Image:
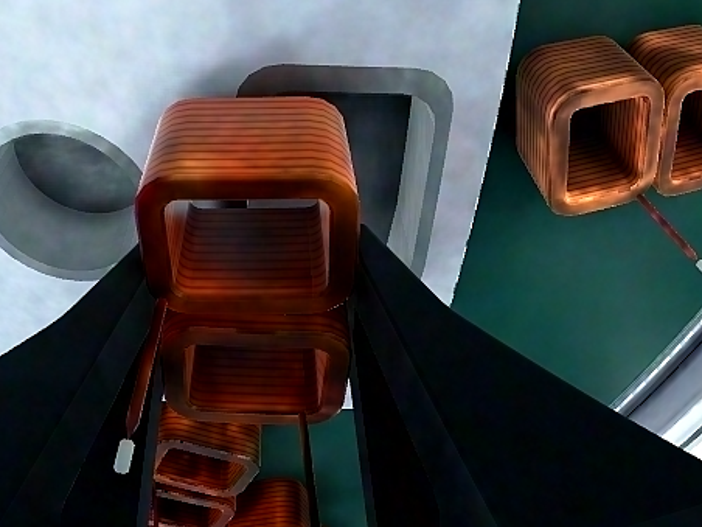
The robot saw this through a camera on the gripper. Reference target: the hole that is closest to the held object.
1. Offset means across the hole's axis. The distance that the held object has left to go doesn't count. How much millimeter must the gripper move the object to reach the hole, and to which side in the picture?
13.9 mm to the right
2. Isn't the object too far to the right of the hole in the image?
No
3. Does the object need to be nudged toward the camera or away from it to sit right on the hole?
Away from it
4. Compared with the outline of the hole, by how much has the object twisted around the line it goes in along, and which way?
Anticlockwise, 3°.
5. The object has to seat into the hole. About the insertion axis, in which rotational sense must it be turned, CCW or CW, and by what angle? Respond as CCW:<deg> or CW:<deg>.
CW:3
